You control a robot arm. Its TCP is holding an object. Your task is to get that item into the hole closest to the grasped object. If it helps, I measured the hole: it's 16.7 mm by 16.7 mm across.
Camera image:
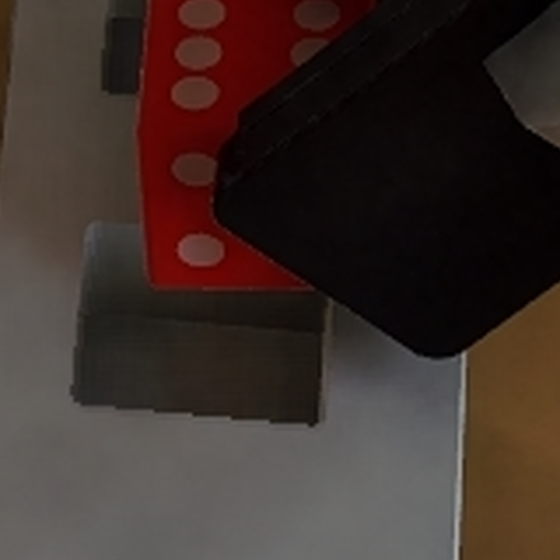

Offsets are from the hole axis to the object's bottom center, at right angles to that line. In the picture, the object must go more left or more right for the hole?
More left
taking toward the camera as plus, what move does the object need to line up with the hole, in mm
+7 mm
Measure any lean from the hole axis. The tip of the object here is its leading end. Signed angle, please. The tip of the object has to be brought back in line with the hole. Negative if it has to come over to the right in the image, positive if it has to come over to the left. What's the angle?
7°
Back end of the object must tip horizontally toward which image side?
Right
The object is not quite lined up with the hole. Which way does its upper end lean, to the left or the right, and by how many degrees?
To the left, 7°
